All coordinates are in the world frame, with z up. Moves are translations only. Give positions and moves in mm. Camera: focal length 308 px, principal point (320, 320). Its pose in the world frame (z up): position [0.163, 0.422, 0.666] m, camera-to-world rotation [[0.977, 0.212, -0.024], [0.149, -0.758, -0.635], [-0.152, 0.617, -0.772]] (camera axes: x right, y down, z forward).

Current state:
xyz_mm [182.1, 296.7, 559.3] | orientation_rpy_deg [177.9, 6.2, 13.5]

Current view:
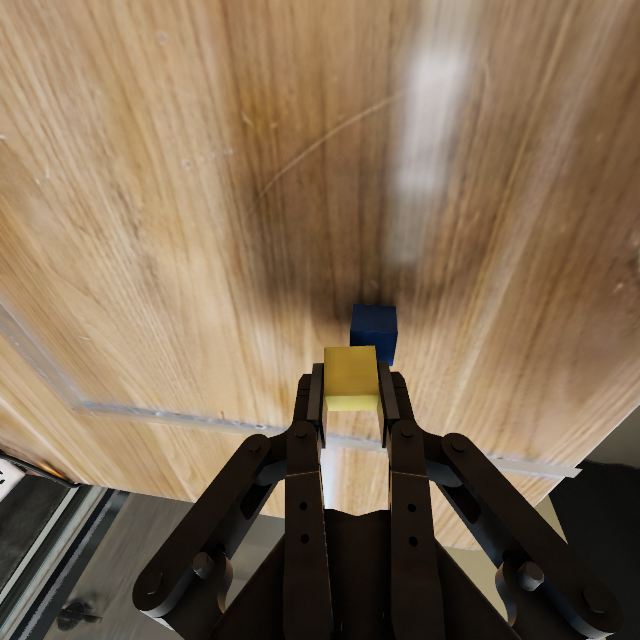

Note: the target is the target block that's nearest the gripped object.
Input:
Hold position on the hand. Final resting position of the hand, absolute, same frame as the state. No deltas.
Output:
[182.1, 296.7, 559.3]
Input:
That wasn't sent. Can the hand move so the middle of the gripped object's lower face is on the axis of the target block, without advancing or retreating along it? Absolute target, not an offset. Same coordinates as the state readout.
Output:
[193.6, 299.5, 559.3]
